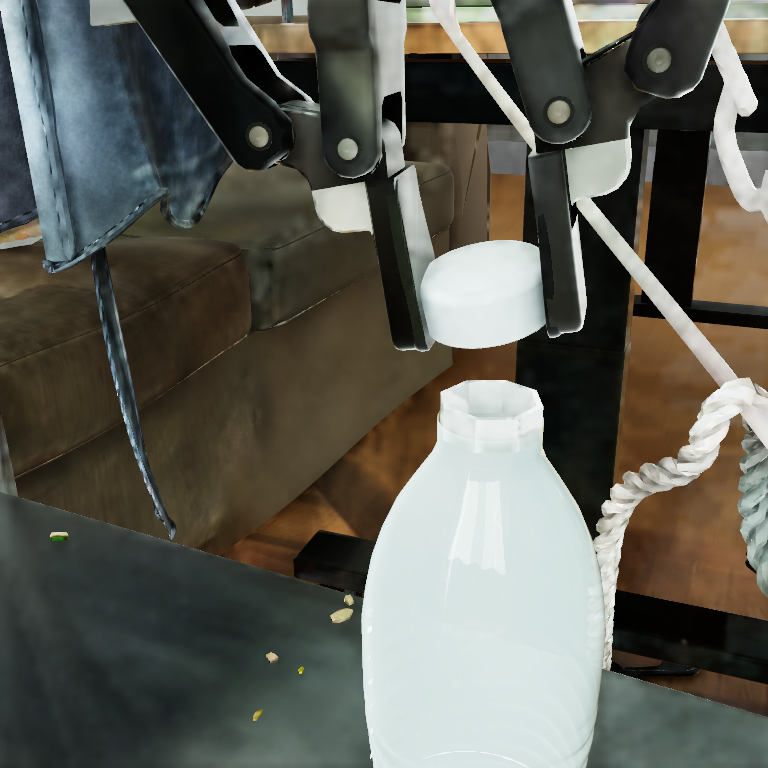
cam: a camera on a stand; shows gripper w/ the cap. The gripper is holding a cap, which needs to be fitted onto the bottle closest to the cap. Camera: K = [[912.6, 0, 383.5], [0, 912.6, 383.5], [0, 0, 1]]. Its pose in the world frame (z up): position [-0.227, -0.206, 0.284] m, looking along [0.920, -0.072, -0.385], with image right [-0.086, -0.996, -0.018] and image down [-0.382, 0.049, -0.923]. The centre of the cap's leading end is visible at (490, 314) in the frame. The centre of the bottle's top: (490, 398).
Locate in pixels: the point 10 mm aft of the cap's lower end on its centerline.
(482, 275)
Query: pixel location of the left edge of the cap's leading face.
(425, 324)
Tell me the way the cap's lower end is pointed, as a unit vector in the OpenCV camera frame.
[0.22, 0.83, 0.51]
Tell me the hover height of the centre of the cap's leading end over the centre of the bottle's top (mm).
21 mm
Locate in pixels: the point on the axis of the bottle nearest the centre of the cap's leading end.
(493, 312)
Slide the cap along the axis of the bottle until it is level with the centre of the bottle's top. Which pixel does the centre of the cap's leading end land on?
(487, 401)
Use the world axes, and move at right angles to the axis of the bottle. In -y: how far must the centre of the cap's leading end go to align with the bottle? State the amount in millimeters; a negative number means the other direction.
1
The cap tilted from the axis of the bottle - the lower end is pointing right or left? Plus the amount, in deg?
right, 11 degrees
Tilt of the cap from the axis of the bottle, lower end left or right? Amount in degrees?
right, 11 degrees
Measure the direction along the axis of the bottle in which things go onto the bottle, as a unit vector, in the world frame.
[0.00, 0.00, -1.00]
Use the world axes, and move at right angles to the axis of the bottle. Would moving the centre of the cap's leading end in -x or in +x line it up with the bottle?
+x
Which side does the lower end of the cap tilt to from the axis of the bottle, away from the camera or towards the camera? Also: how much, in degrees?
away, 10 degrees
